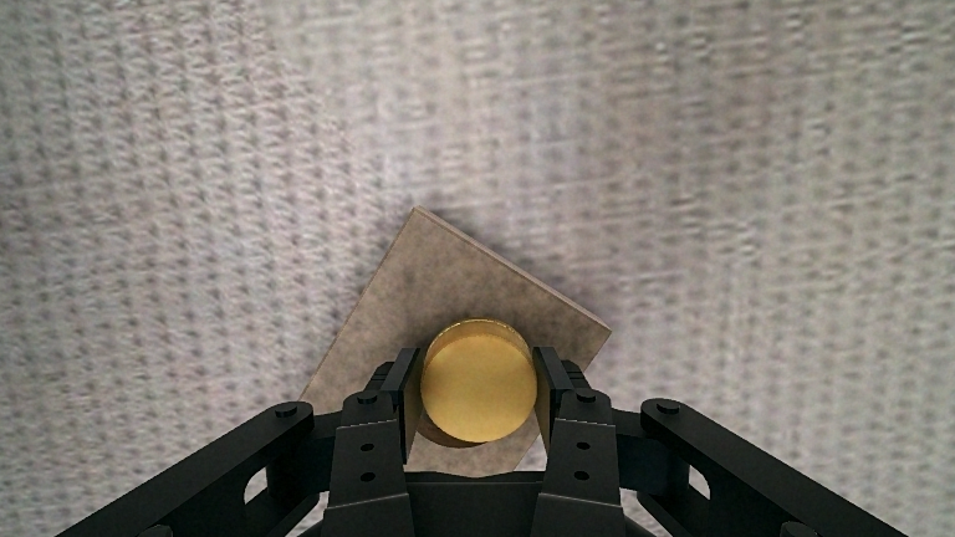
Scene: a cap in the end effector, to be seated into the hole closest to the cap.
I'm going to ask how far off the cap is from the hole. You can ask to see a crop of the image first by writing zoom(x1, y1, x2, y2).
zoom(290, 190, 620, 520)
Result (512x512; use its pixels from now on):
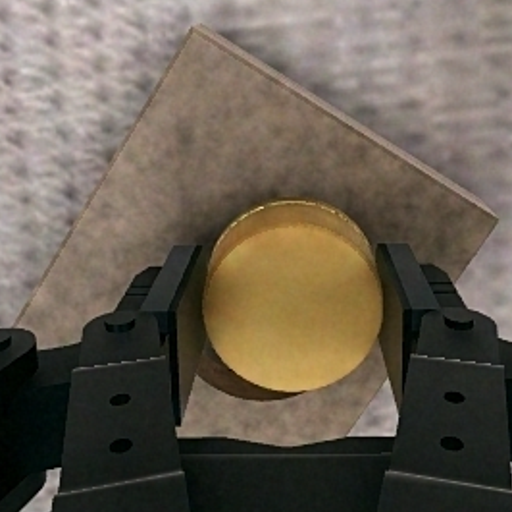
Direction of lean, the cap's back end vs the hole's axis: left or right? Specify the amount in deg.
0°
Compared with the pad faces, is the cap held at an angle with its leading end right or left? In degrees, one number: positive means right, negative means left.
-1
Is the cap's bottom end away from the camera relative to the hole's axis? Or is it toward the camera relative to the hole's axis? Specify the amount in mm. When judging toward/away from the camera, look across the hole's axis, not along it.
12 mm toward
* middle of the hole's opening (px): [263, 316]
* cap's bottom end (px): [292, 276]
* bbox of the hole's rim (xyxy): [170, 227, 355, 401]
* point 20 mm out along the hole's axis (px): [259, 358]
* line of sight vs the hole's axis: 26°
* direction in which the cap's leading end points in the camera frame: [-0.01, -0.19, 0.98]
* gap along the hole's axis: 3 mm
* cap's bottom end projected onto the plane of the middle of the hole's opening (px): [292, 272]
